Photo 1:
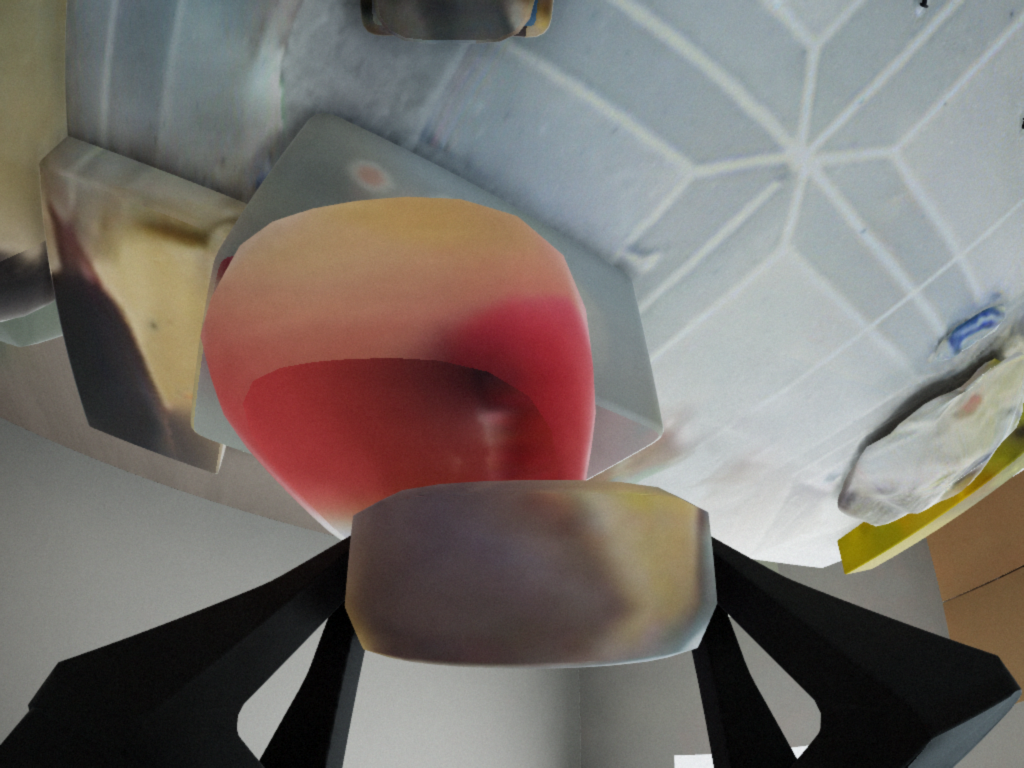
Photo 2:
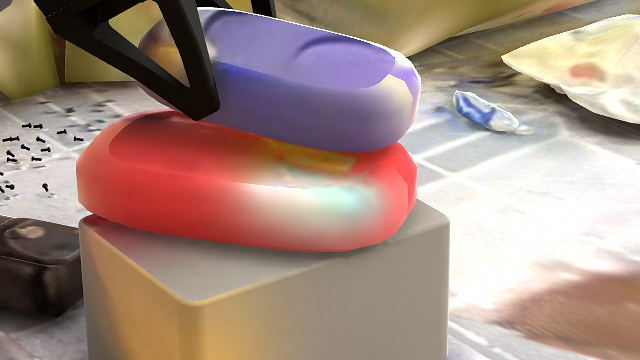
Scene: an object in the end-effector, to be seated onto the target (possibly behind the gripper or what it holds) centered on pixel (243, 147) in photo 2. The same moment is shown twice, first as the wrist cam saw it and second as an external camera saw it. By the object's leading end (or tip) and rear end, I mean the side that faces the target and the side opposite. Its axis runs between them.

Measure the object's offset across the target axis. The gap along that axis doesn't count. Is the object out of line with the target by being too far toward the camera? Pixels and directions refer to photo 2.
No
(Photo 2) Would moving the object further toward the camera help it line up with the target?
Yes
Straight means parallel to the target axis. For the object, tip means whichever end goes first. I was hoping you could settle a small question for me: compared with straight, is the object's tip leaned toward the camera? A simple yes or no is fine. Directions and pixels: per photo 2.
No
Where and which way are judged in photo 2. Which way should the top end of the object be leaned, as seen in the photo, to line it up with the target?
Left
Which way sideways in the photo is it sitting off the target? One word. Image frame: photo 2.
right
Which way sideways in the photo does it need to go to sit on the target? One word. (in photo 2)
left
